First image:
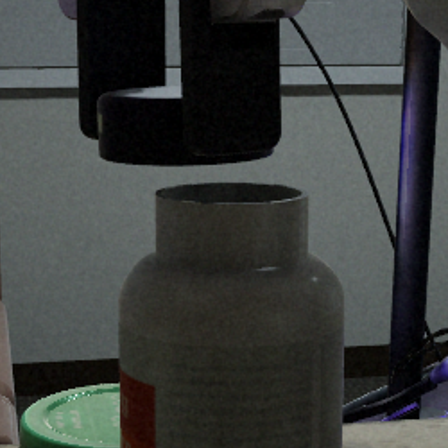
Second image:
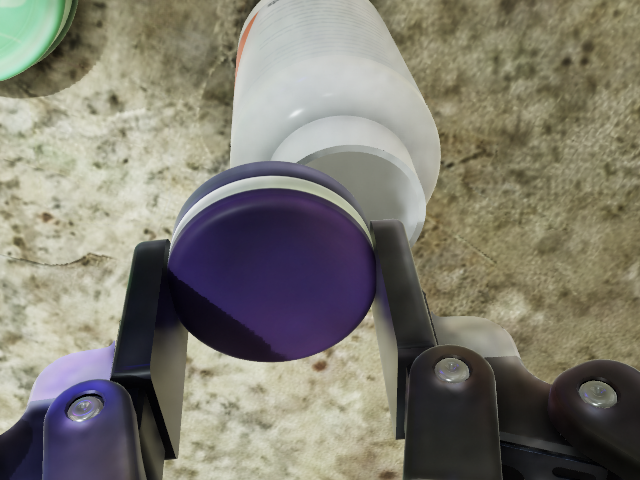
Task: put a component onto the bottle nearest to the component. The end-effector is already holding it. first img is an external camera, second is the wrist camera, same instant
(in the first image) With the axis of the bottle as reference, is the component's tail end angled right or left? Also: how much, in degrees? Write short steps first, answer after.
Leading end at x=186, y=154
10 mm back along its center line: x=185, y=111
If it were straight, that would be at x=186, y=111
The difference has a component of 0.8 px left
At about 4.39 px/mm, that's 0.8 / 4.39 = 0.2 mm
Its tail end leans asin(0.2 / 10) = 1° that way, so its leading end points right
So: left, 1 degree

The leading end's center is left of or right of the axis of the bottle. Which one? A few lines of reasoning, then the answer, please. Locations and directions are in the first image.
Leading end at x=186, y=154, bottle at x=231, y=192
Gap along the axis ≈ 7.0 mm
Pushed straight on, it lands at x=186, y=185
Its miss has a component of 45.2 px left
Scale that way ≈ 4.43 px/mm
Offset = 45.2 / 4.43 = 10.2 mm
So: left

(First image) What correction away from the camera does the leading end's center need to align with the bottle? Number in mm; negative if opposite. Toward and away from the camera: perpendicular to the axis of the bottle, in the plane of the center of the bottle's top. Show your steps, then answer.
The first image: leading end at x=186, y=154, bottle at x=231, y=192
The second image: leading end at x=272, y=246, bottle at x=346, y=217
Let g be the gap along the axis, d the offset away from the first image's camera, and s the offset to the right in the first image
s ≈ -10.2 mm
In the first image it looks 8.6 mm out along the axis: 0.99 g + 0.14 d = 8.6
In the second image it looks -16.0 mm across the axis (right is positive): -0.72 d + 0.69 s = -16.0
Solving: g = 6.9 mm, d = 12.4 mm
So: -12.4
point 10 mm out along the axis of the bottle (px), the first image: x=232, y=147
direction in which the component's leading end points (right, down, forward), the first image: [0.02, 0.98, 0.21]
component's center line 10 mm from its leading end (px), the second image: x=273, y=276
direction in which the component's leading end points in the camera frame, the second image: [-0.07, -0.58, 0.81]
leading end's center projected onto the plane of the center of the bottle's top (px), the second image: x=271, y=227

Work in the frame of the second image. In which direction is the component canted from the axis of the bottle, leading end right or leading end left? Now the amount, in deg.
0 degrees
